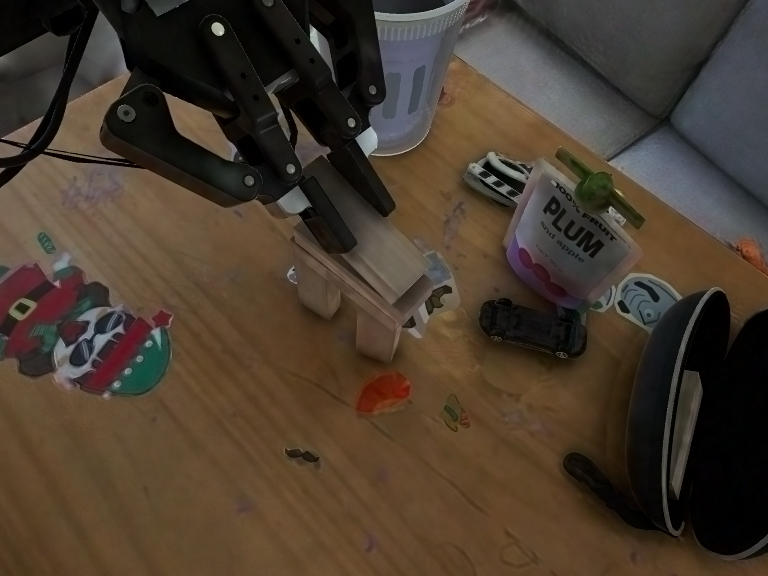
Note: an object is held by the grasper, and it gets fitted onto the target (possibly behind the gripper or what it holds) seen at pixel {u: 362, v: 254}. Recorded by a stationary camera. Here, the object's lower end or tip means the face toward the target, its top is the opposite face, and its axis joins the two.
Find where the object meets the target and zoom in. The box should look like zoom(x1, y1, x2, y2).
zoom(250, 120, 500, 370)
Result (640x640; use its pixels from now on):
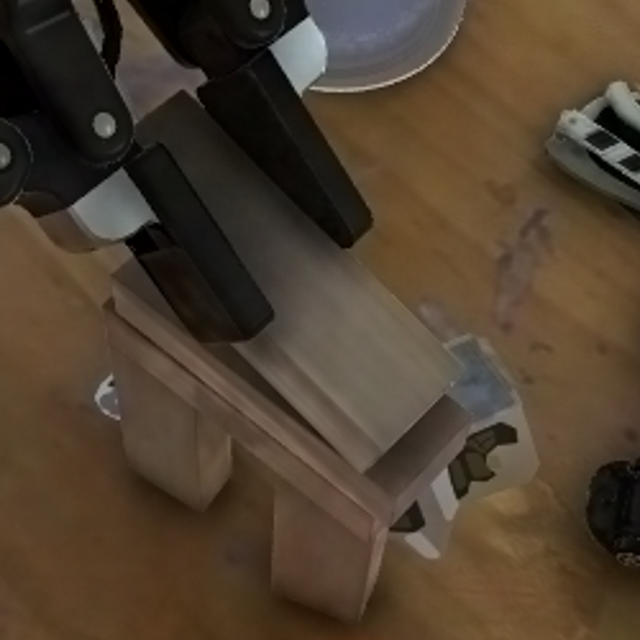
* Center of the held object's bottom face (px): (263, 296)
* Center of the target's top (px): (289, 343)
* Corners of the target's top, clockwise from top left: (106, 273), (192, 199), (478, 414), (396, 503)
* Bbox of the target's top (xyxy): [106, 199, 478, 503]
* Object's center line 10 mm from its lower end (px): (274, 274)
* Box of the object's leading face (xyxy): [80, 126, 443, 476]
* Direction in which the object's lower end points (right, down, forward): [-0.26, 0.32, 0.91]
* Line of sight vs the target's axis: 31 deg
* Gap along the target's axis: 12.2 mm
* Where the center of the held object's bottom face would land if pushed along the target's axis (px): (263, 329)
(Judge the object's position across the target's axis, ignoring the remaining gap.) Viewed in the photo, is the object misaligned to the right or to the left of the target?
Left
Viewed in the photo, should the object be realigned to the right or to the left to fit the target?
Right
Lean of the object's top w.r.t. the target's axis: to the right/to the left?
Right
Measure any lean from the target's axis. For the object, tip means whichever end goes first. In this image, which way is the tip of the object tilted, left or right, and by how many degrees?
Left, 11 degrees
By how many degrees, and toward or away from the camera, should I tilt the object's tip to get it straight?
7 degrees, toward the camera.
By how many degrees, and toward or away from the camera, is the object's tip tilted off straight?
7 degrees, away from the camera.
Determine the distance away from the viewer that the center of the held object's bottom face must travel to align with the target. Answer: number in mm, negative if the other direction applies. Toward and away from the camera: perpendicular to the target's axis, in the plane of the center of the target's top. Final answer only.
-2.9
